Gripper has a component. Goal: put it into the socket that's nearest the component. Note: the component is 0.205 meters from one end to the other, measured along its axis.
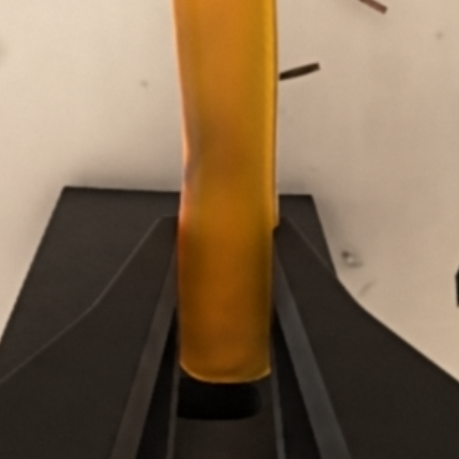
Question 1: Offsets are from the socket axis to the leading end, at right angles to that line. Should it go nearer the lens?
No

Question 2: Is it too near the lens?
Yes

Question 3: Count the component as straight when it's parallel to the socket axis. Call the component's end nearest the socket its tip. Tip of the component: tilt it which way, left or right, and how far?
3° to the left
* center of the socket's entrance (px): (208, 398)
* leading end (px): (228, 372)
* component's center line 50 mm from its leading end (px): (226, 111)
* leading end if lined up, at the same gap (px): (210, 364)
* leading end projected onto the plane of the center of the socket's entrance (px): (225, 405)
